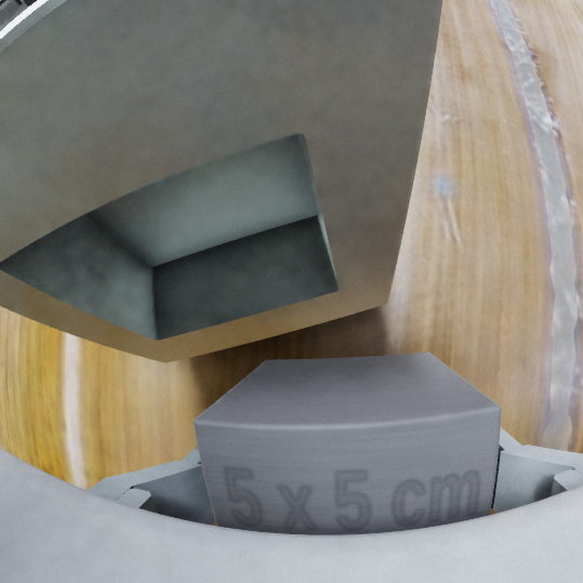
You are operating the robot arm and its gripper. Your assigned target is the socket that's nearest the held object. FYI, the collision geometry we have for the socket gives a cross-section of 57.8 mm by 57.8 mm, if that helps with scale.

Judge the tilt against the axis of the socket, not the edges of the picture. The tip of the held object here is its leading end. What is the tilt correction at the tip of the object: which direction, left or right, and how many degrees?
Left, 9°
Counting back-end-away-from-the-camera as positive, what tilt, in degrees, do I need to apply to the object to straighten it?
-22 degrees
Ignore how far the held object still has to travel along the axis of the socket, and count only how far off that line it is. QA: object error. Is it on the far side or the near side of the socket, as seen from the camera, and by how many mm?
Far side, 17.3 mm
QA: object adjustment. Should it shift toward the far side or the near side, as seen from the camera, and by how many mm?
Near side, 17.3 mm
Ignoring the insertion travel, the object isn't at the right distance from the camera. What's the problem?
It's too far from the camera.
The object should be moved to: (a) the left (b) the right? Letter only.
a
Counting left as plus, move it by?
28.8 mm
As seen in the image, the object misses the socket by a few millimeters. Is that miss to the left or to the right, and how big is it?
To the right, 28.8 mm
